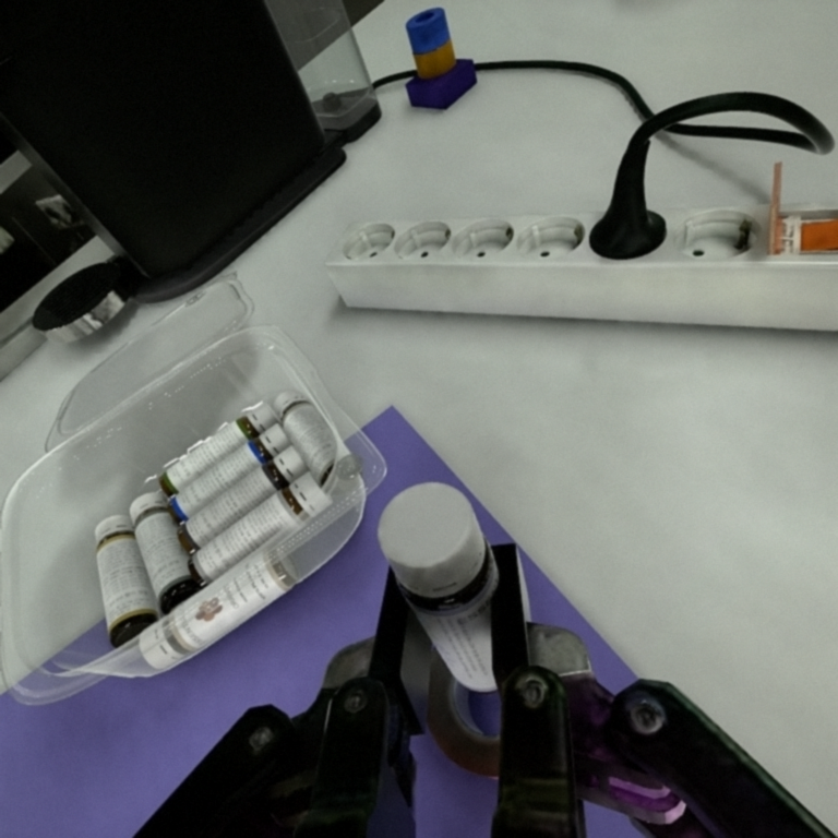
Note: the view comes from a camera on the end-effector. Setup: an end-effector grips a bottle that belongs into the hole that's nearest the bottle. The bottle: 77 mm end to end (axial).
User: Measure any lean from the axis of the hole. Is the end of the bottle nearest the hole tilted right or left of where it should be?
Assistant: left

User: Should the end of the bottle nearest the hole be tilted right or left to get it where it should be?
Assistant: right

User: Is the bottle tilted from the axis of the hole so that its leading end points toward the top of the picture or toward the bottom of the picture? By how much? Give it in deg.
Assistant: 8 degrees down

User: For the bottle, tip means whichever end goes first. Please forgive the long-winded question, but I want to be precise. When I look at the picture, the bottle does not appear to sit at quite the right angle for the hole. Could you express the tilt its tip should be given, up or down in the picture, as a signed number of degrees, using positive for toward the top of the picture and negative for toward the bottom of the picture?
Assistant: +8°

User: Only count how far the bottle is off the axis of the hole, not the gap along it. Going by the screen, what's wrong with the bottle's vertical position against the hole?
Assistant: It's high

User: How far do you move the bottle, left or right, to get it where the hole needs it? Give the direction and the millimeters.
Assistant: 6.2 mm left

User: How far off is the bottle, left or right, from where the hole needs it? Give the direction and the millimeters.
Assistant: 6.2 mm right
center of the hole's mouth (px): (489,692)
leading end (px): (485,655)
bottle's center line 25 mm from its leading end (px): (470,622)
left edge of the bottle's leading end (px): (449,657)
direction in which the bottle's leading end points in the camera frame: [0.26, 0.68, 0.68]
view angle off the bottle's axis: 22 degrees
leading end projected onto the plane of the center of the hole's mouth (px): (504,675)
